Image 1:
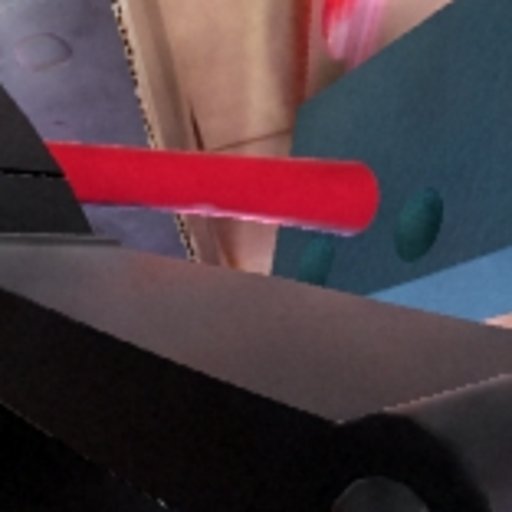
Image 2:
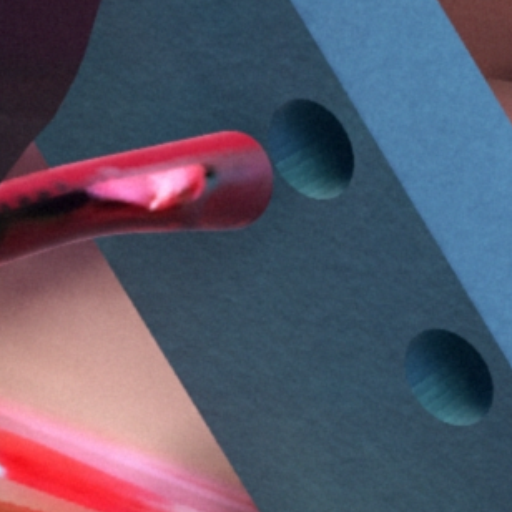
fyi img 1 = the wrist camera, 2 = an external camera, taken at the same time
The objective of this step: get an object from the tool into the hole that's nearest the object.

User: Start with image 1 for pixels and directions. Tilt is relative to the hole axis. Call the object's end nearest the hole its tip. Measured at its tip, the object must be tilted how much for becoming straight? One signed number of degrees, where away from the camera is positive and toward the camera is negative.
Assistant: -18°
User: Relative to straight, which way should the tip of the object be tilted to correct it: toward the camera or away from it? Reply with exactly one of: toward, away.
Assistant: toward
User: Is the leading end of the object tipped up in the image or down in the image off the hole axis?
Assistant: Up
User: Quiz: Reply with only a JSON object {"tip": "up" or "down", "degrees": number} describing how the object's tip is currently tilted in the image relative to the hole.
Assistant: {"tip": "up", "degrees": 12}
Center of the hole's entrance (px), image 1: (418, 224)
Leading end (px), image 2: (231, 180)
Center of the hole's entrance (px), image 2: (310, 149)
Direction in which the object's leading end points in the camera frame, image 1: [0.76, 0.17, 0.62]
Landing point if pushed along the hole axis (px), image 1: (423, 224)
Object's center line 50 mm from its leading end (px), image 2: (67, 202)
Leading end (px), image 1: (351, 198)
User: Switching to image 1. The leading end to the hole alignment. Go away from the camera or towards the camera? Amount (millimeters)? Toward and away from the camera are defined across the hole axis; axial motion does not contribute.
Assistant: Away, 2.1 mm
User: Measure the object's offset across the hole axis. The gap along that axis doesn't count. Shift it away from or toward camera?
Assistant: Away
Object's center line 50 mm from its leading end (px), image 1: (161, 186)
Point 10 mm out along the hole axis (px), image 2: (274, 170)
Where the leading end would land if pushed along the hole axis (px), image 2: (306, 137)
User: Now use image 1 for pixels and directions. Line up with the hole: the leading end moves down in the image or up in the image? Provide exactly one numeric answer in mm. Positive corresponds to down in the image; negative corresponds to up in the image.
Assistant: 0.5
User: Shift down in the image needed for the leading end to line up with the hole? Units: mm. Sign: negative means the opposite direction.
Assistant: 0.5
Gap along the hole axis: 20.4 mm
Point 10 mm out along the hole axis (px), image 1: (384, 212)
